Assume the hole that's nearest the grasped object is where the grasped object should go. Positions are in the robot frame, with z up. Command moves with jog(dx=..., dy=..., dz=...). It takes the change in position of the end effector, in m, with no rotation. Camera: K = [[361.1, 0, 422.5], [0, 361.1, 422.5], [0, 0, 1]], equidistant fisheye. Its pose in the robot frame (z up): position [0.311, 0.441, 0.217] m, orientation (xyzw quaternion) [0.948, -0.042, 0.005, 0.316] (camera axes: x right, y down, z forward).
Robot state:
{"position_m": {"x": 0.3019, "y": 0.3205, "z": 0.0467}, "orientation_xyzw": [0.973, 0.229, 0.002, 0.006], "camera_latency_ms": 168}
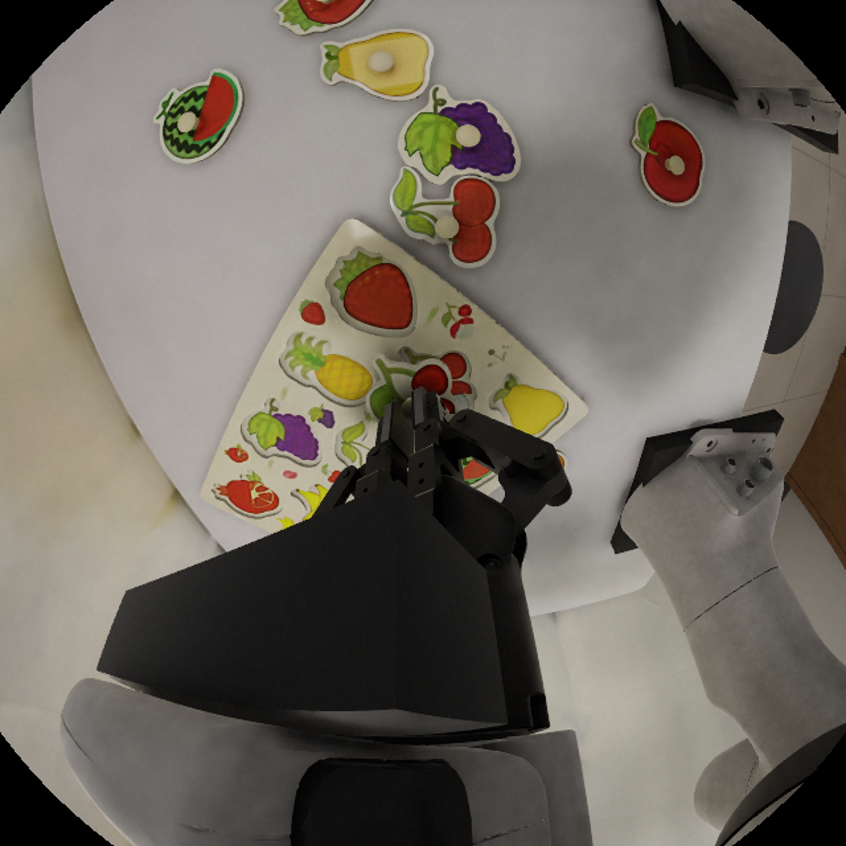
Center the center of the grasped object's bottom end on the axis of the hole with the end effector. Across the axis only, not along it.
jog(dx=0.0148, dy=-0.0079, dz=0.0000)
